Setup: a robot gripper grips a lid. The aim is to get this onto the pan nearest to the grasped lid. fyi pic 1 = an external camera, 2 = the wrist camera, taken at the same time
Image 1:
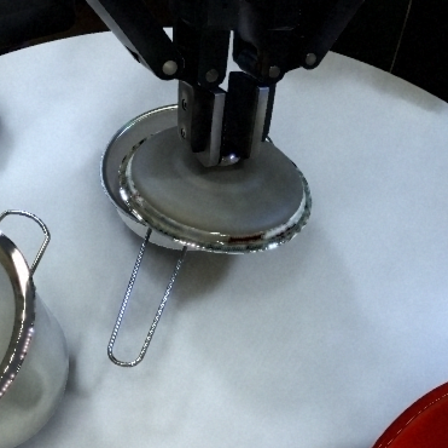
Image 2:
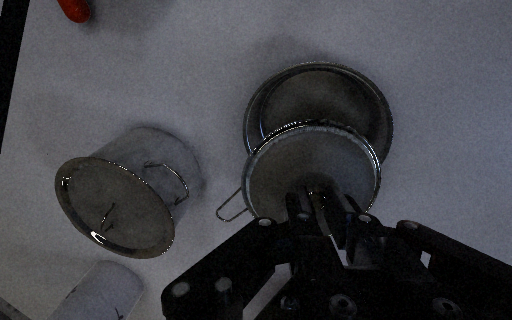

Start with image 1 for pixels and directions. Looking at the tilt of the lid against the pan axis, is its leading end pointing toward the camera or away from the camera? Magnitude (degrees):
toward, 10°

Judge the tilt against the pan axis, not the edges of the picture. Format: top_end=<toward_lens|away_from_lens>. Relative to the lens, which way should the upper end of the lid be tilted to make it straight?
top_end=toward_lens

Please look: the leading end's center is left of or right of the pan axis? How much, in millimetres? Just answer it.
right, 14.0 mm

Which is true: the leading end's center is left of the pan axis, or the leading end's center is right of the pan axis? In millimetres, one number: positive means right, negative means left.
14.0

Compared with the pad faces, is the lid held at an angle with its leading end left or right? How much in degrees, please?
0°

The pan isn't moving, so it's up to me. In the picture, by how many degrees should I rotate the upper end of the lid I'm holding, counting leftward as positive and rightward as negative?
8°

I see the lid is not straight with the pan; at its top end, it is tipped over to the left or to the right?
It is tipped to the right.

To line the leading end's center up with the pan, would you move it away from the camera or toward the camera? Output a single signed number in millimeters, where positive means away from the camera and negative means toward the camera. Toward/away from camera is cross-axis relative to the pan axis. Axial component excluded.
26.5

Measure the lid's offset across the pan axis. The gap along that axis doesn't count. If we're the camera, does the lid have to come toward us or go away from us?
away from us
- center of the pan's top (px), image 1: (189, 159)
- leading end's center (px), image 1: (217, 180)
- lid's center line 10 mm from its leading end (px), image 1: (220, 164)
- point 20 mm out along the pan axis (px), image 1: (187, 133)
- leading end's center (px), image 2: (309, 185)
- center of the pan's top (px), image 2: (312, 138)
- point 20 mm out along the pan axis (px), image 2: (311, 152)
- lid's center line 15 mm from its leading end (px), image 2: (313, 197)
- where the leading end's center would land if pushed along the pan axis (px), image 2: (310, 175)
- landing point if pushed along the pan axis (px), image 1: (216, 196)

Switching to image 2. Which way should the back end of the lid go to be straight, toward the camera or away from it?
Away from the camera, by 5°.

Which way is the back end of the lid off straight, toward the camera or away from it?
Toward the camera, by 5°.
